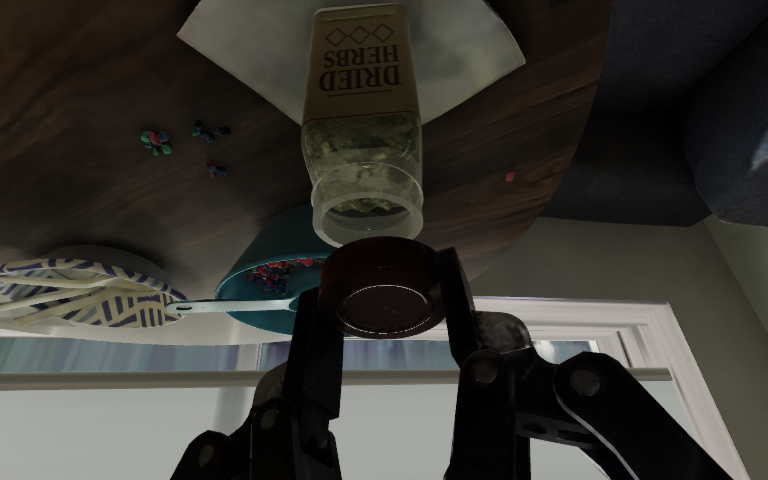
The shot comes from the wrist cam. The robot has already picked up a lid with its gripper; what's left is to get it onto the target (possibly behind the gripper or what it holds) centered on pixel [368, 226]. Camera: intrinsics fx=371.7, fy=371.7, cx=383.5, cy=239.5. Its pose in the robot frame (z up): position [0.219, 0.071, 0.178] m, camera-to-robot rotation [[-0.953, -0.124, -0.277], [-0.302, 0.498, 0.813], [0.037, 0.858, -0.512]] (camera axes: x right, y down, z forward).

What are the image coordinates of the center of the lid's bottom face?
(384, 278)

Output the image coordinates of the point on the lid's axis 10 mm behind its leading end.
(384, 303)

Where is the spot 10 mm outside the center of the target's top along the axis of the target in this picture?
(368, 251)

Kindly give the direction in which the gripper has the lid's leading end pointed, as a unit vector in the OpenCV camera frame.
[-0.03, -0.74, 0.68]

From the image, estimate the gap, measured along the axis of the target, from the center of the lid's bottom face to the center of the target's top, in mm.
14.2 mm

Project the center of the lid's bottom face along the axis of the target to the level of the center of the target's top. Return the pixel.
(382, 243)

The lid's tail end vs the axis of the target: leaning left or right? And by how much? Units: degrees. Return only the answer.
Left, 1 deg

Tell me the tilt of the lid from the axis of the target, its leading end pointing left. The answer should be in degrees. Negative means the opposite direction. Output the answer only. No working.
-1

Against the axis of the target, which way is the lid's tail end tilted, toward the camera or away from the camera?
Toward

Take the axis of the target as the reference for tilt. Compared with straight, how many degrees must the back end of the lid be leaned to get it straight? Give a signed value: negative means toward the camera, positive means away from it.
+12°

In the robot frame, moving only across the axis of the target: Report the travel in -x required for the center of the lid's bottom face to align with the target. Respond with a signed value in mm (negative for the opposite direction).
-8.5

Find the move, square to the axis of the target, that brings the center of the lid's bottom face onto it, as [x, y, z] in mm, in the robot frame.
[8.5, -10.4, 0.0]

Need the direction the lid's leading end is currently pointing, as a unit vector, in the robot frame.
[-0.07, 0.19, -0.98]

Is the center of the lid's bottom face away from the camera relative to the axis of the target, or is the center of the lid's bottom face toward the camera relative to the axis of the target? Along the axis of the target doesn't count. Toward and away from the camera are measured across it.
Away

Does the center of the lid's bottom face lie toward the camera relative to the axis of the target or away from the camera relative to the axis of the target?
Away

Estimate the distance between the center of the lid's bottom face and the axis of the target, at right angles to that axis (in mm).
13.4 mm
